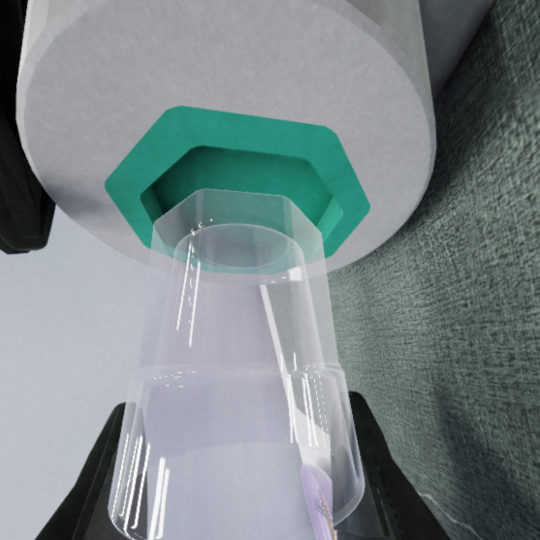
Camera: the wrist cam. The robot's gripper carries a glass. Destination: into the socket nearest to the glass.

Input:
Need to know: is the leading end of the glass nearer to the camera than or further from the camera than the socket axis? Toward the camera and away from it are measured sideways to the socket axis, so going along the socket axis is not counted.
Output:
further

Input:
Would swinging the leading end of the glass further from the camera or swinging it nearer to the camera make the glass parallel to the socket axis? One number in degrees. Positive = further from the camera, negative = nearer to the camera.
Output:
-1

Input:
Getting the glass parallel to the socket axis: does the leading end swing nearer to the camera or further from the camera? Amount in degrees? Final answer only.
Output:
1° nearer

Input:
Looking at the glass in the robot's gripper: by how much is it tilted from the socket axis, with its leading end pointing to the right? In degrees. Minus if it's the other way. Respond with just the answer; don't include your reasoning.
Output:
0

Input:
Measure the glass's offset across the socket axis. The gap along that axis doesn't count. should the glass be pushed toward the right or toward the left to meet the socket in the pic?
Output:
toward the right

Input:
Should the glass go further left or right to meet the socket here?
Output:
right
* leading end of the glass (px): (241, 245)
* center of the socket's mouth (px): (246, 229)
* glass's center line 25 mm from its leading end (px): (242, 303)
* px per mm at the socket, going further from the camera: 1.5
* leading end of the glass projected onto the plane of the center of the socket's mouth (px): (241, 240)
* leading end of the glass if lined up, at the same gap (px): (246, 235)
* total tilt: 1°
